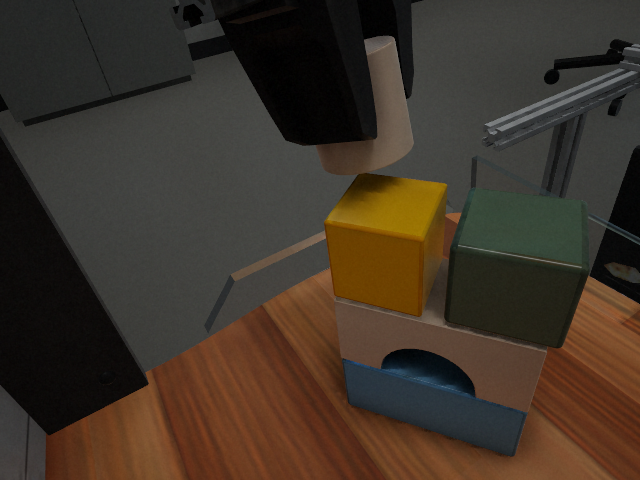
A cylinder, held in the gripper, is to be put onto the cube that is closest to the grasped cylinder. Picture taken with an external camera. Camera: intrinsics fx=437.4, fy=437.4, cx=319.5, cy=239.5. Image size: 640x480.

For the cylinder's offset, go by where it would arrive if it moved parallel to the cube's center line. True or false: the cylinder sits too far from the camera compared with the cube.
True
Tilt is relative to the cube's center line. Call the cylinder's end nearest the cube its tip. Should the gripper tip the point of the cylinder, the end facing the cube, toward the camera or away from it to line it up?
Away from it
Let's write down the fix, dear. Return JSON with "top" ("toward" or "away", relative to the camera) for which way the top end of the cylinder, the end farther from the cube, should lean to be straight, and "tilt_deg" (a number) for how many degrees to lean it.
{"top": "toward", "tilt_deg": 5}
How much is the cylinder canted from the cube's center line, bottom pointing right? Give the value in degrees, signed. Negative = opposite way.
10
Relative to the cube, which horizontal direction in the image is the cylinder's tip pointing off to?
Right
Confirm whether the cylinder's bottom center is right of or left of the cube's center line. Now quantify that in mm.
5 mm left
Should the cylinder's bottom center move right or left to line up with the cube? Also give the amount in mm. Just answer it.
5 mm right
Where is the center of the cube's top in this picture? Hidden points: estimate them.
(387, 200)
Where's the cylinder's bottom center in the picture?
(366, 153)
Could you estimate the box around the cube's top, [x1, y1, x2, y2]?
[321, 170, 448, 238]
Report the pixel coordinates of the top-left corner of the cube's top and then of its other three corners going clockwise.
(359, 170), (448, 181), (423, 238), (321, 220)
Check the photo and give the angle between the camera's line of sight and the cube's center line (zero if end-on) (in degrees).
57
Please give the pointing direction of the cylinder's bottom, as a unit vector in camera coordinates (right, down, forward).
[0.28, 0.81, 0.51]
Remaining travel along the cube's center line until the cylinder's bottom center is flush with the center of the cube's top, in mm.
6 mm
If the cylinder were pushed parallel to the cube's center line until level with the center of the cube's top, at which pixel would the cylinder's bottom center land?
(367, 171)
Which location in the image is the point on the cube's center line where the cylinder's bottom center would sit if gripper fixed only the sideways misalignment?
(386, 181)
